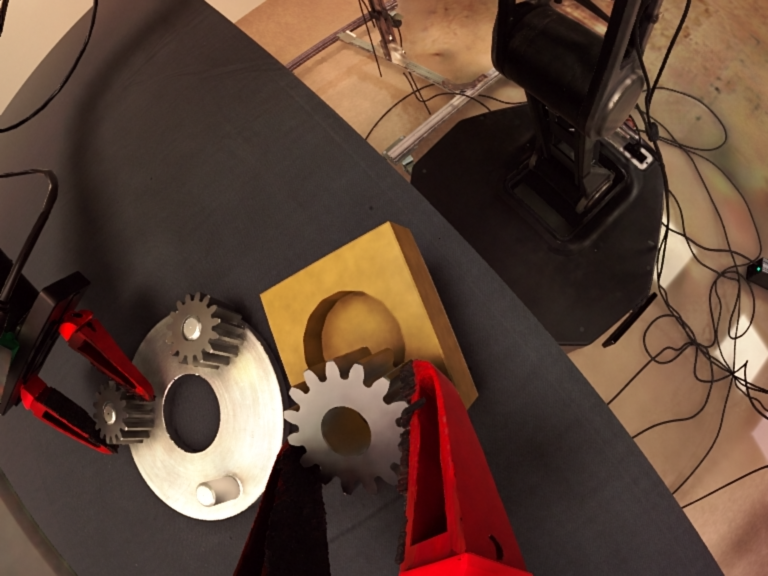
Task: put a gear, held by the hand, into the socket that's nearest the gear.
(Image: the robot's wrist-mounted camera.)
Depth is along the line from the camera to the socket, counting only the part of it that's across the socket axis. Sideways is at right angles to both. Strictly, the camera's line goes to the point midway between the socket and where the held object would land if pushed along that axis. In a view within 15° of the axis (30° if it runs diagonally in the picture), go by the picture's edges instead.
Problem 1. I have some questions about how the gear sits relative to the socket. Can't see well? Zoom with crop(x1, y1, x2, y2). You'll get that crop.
crop(250, 210, 610, 570)
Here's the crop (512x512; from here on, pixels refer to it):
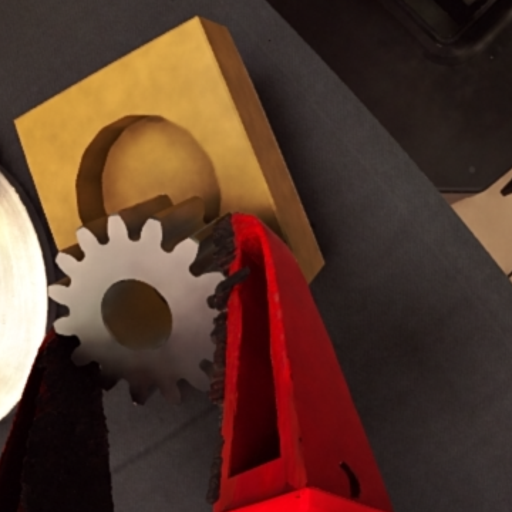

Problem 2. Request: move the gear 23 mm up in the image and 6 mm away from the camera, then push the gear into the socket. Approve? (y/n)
No. Swing the gear's rear end 3 degrees up in the image and 4 degrees away from the camera, pivoting on its leading end. Then make that move, and push it straight in.
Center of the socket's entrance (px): (142, 197)
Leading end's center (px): (180, 279)
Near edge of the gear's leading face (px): (259, 248)
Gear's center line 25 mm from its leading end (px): (136, 315)
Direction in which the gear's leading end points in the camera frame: [0.34, -0.01, 0.94]
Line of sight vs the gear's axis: 28 degrees
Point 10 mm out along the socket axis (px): (122, 202)
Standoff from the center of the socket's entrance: 10 mm
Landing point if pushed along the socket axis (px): (197, 269)
